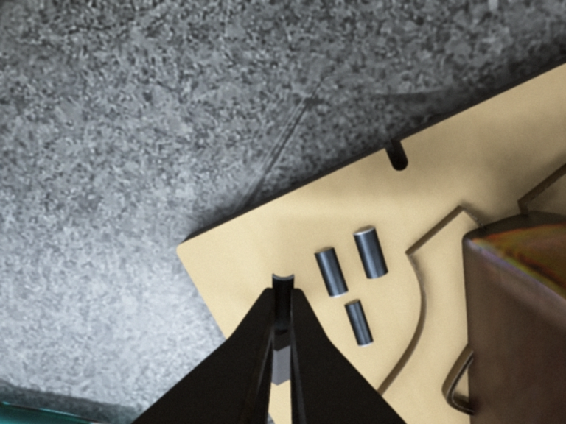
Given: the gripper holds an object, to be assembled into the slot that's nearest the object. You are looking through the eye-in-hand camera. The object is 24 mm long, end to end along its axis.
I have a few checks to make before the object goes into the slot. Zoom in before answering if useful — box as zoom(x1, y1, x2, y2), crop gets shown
zoom(220, 260, 350, 390)
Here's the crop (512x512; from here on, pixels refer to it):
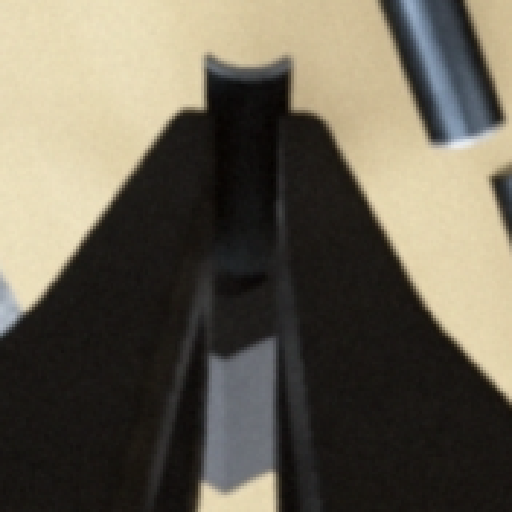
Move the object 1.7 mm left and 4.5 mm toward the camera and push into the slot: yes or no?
No. That move goes the wrong way. Move the object 1.7 mm left and 4.5 mm away from the camera. Then guide it straight in.
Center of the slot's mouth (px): (228, 282)
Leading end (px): (247, 264)
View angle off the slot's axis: 37.1°
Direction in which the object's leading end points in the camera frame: [0.00, 0.82, 0.57]
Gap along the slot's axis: 8.3 mm
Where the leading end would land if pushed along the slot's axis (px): (246, 324)
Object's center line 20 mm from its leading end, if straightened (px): (248, 99)
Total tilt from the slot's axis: 0.5°
